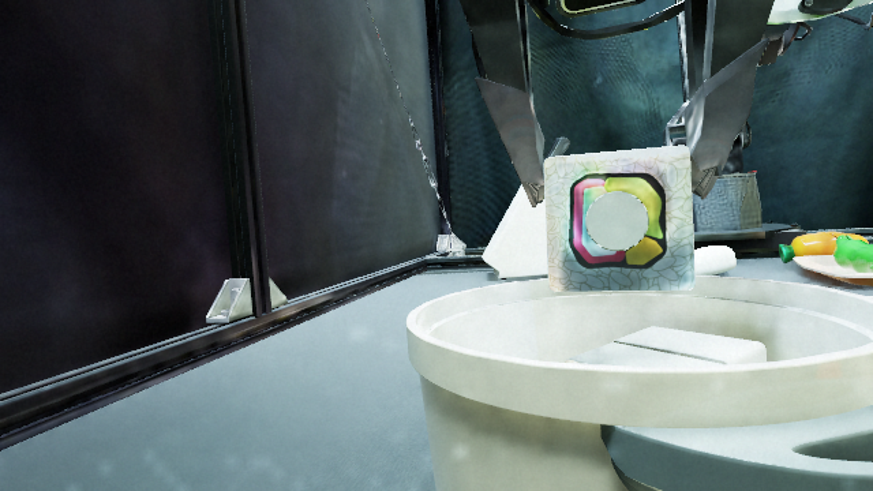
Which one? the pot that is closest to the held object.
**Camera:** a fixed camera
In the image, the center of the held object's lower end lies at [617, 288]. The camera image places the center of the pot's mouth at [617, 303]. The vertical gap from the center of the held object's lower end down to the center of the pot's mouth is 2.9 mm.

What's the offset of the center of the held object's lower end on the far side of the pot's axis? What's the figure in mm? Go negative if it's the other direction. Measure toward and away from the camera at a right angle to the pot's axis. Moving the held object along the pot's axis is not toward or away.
+7.0
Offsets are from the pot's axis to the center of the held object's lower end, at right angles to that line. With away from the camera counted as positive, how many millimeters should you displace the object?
-7.0 mm
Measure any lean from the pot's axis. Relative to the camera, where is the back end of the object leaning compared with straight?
Away from the camera
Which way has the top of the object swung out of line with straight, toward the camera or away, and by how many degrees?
Away from the camera, 5°
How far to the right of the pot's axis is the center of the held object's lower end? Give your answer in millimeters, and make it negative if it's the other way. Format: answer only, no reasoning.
-0.1
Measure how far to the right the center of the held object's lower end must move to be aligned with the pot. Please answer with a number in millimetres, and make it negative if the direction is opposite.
+0.1
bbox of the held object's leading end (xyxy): [548, 284, 696, 292]
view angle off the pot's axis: 79°
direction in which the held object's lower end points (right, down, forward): [0.04, 1.00, -0.01]
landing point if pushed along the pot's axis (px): [617, 298]
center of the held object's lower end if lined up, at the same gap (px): [617, 292]
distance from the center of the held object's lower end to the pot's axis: 7.0 mm
